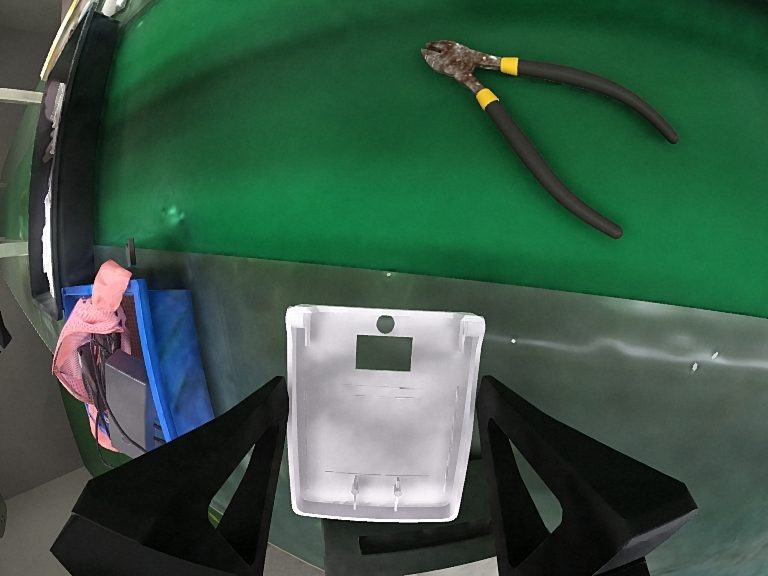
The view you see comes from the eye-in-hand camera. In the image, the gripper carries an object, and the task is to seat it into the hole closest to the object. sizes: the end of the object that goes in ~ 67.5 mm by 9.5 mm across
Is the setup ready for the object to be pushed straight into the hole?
Not yet. Tilt the object's tail end 5.8 degrees toward the camera, pivoting on its leading end. Twist it 10.2 degrees counterclockwise, as seen from its tail end. Move the object 27 mm right and 12 mm away from the camera. Then push it straight in.

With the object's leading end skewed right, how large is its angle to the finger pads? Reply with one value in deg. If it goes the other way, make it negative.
-1.7
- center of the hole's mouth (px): [432, 537]
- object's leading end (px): [374, 514]
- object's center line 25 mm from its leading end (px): [377, 468]
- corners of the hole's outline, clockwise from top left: [358, 536], [492, 516], [502, 531], [361, 555]
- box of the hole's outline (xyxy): [358, 516, 502, 555]
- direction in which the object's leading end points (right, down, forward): [-0.05, 1.00, 0.06]
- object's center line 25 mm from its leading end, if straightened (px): [377, 472]
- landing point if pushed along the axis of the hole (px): [372, 547]
